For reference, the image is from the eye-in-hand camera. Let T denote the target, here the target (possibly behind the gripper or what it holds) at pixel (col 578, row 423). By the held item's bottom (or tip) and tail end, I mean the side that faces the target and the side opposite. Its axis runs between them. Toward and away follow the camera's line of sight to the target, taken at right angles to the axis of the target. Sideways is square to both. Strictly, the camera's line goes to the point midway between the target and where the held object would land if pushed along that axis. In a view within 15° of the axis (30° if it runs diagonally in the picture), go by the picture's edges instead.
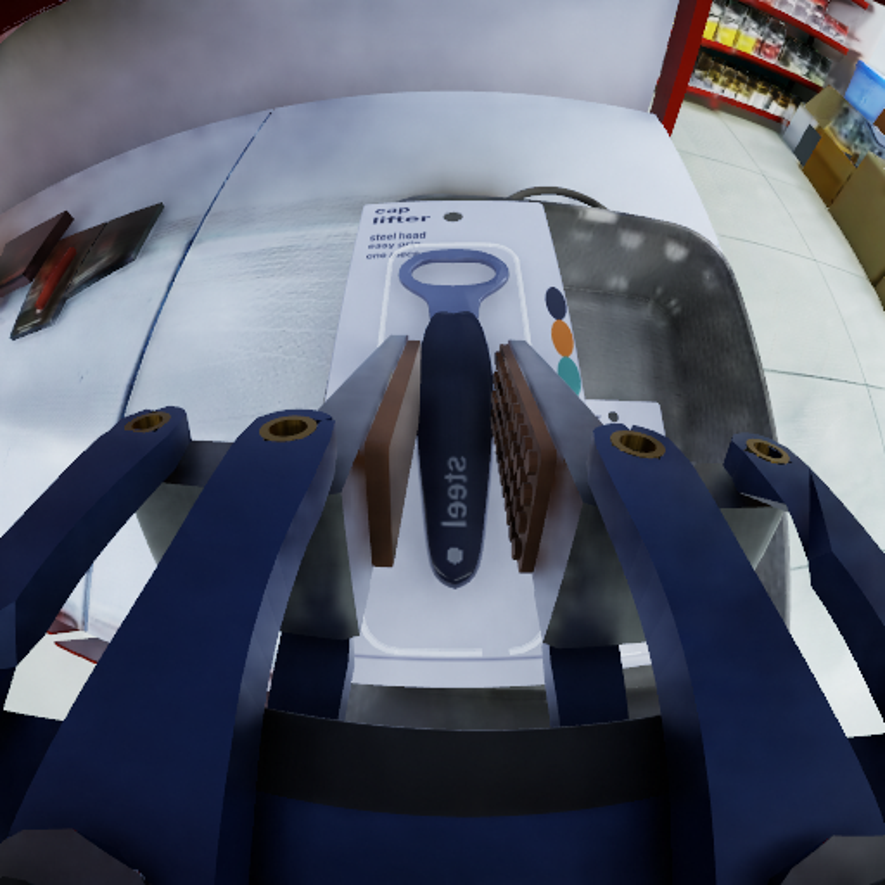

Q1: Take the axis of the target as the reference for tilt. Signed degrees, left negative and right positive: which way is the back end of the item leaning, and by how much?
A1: -2°
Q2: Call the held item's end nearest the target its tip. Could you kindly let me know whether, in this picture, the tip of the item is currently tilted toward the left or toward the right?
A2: The tip is tilted toward the right.
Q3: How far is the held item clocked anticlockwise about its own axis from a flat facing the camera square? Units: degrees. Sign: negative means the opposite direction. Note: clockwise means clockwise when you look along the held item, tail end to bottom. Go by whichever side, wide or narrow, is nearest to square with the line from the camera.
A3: 0
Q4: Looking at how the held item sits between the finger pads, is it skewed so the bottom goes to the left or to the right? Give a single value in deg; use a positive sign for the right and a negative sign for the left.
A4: +2
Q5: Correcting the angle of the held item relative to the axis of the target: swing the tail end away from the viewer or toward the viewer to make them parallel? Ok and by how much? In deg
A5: Toward, 4°
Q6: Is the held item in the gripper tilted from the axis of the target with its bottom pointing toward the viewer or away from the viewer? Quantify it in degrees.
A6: Toward, 4°
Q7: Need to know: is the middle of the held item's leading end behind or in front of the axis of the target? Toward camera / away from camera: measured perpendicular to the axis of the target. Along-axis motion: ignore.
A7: In front
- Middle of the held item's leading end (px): (454, 369)
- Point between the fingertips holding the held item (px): (456, 385)
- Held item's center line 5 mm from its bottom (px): (454, 358)
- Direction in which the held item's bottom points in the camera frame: [0.03, 0.41, 0.91]
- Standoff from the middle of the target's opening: 0.0743 m
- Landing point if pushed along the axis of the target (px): (456, 454)
